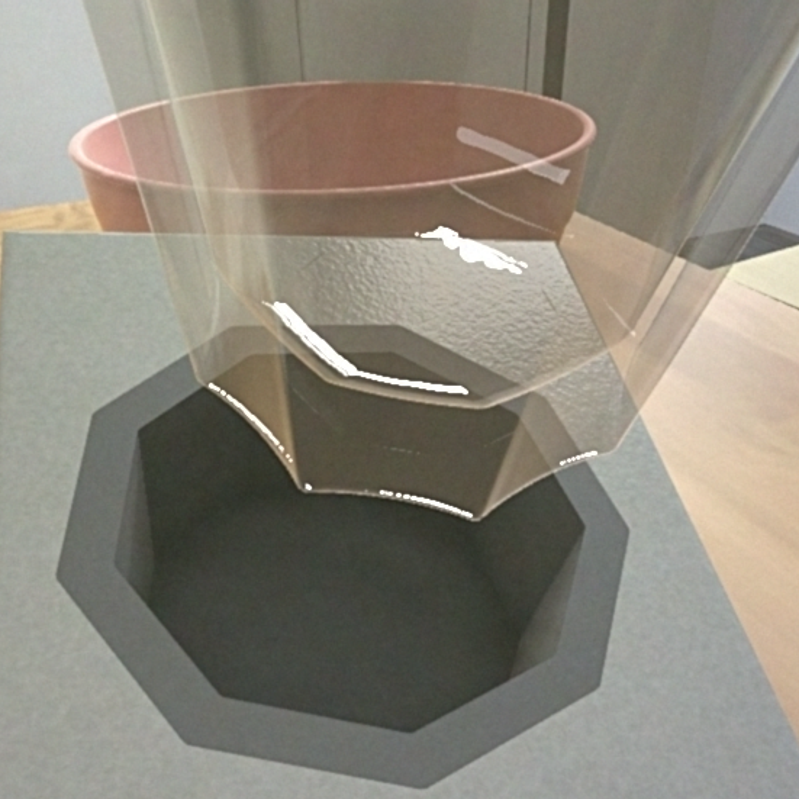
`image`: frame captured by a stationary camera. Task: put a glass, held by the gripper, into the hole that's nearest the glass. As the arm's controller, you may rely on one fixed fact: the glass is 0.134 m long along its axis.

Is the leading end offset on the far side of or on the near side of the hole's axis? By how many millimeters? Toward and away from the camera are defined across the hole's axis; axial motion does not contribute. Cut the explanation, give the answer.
21.1 mm to the far side
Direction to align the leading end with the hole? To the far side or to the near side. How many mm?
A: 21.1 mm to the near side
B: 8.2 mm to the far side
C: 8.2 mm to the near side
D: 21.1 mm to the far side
A
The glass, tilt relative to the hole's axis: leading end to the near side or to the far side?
far side
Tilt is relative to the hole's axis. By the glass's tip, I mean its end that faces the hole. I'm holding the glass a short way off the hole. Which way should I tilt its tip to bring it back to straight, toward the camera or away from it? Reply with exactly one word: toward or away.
toward
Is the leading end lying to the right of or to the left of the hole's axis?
right
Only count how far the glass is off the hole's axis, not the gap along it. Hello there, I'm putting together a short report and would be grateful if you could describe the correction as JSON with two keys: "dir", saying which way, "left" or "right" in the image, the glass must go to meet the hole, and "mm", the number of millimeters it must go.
{"dir": "left", "mm": 3.3}
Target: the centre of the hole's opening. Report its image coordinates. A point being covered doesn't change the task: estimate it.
(359, 510)
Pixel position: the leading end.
(421, 333)
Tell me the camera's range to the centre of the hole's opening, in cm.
13.6 cm
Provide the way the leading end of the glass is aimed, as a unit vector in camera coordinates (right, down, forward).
[-0.09, 0.46, 0.88]
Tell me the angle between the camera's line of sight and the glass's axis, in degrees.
43
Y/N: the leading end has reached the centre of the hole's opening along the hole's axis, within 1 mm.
no
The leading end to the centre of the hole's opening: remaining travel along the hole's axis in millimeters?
20.2 mm
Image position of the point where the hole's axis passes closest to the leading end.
(377, 424)
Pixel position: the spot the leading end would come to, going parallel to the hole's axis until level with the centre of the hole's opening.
(399, 422)
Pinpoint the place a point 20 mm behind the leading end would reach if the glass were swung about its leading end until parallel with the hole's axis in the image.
(448, 220)
